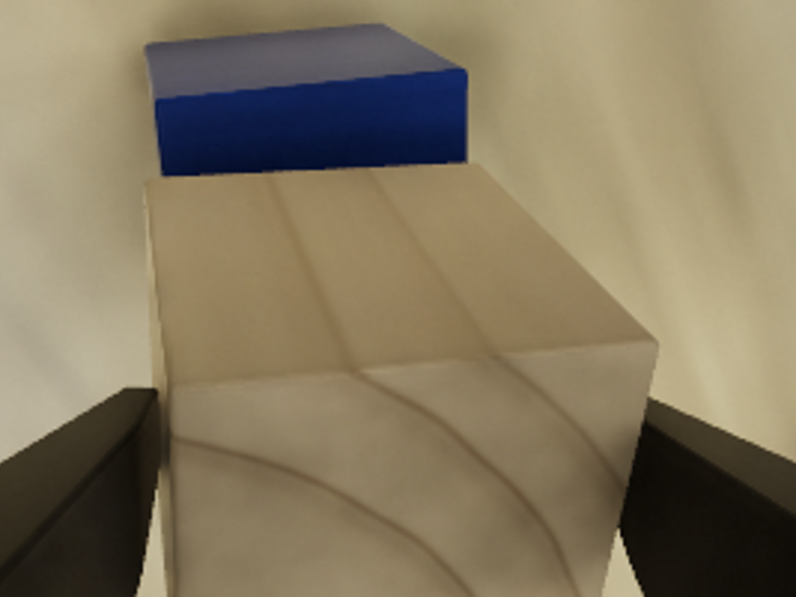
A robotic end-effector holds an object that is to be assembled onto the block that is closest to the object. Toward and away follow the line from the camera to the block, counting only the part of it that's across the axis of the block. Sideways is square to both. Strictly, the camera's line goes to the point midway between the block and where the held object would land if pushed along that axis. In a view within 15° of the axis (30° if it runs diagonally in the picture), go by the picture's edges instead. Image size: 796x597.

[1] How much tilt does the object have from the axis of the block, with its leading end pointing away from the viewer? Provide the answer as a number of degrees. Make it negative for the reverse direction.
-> -5
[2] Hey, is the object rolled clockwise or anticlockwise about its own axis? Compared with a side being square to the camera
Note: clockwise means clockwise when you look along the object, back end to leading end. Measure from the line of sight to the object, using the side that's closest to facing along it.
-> clockwise
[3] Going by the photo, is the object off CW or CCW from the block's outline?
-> It's off 4° CW.
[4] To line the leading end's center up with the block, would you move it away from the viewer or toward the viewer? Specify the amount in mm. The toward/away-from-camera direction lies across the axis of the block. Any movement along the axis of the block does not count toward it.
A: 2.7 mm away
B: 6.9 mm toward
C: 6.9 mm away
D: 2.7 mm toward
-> B
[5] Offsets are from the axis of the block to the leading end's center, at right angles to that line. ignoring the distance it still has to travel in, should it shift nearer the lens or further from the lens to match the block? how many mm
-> nearer the lens, 6.9 mm
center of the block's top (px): (324, 233)
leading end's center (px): (312, 315)
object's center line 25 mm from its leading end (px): (351, 413)
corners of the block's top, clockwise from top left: (151, 99), (471, 67), (469, 345), (186, 391)
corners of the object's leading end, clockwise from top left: (143, 175), (481, 159), (447, 427), (155, 461)
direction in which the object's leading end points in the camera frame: [-0.22, -0.40, 0.89]
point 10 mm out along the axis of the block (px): (338, 257)
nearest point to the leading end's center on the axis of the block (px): (339, 258)
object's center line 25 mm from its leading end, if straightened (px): (350, 400)
